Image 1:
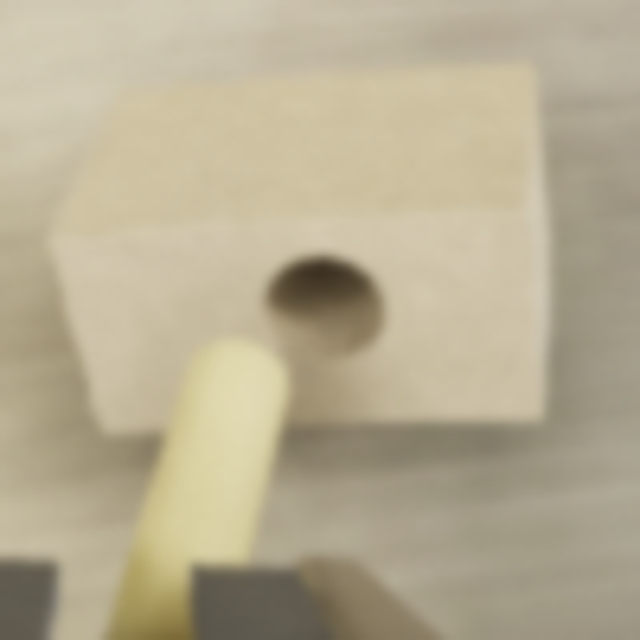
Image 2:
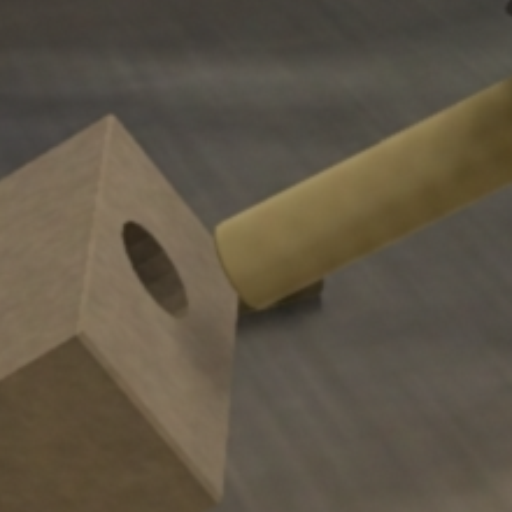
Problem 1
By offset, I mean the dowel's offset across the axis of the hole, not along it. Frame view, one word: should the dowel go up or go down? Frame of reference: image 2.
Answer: up
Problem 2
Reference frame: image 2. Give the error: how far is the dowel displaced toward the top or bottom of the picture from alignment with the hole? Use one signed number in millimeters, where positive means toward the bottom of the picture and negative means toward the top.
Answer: +4.0 mm
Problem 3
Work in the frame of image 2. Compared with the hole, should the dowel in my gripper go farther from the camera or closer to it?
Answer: It should go farther from the camera.
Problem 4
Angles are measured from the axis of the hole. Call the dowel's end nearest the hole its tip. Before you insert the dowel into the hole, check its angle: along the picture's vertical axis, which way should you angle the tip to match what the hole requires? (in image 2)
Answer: Down
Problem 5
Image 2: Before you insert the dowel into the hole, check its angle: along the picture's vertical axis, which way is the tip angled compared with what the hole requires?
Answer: Up
